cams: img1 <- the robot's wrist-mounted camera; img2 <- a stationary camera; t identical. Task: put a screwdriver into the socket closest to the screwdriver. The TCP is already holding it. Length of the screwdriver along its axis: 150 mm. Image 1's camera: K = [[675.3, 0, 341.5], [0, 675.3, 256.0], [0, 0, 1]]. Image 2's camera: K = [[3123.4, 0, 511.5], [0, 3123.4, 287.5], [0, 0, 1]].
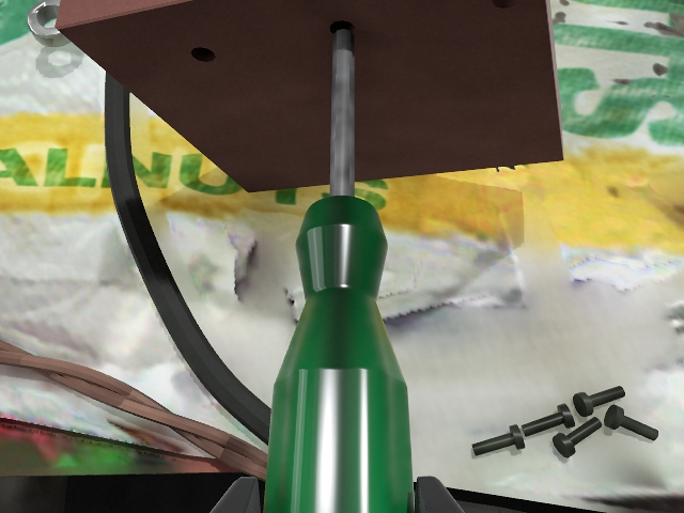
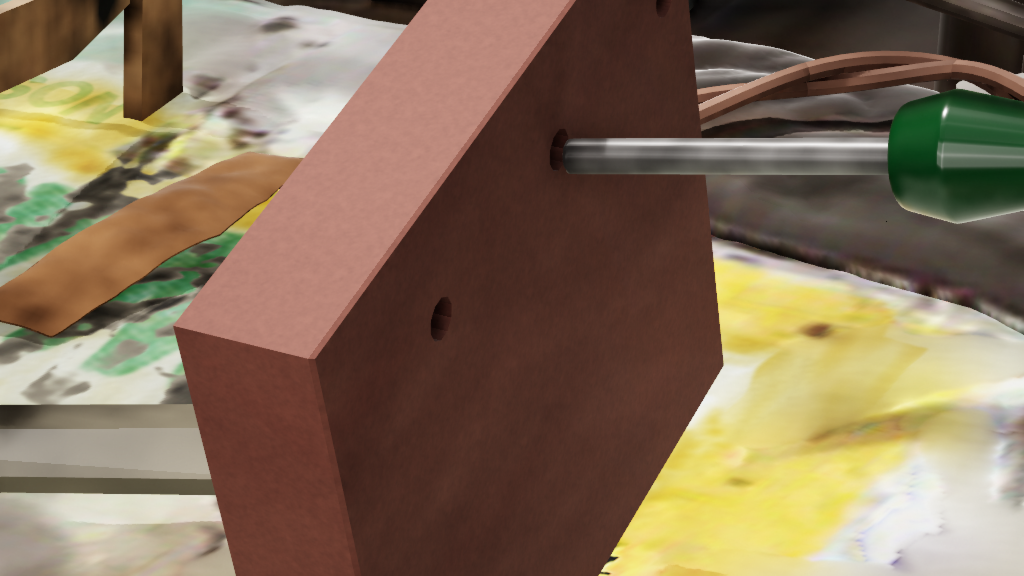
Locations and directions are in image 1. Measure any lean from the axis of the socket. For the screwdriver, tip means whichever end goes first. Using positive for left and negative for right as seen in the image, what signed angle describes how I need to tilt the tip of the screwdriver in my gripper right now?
-2°
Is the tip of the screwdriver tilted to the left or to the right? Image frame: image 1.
The tip is tilted to the left.
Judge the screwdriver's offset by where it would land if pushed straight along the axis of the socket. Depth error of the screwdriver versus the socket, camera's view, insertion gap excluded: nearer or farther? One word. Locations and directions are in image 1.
farther
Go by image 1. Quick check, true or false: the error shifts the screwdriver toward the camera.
False
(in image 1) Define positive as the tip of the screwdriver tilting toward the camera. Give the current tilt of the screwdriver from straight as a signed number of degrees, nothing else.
-11
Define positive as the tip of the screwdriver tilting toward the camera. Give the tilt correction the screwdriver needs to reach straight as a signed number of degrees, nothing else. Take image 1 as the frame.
11
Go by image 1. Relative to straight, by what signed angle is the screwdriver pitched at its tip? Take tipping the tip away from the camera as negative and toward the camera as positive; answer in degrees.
-11°
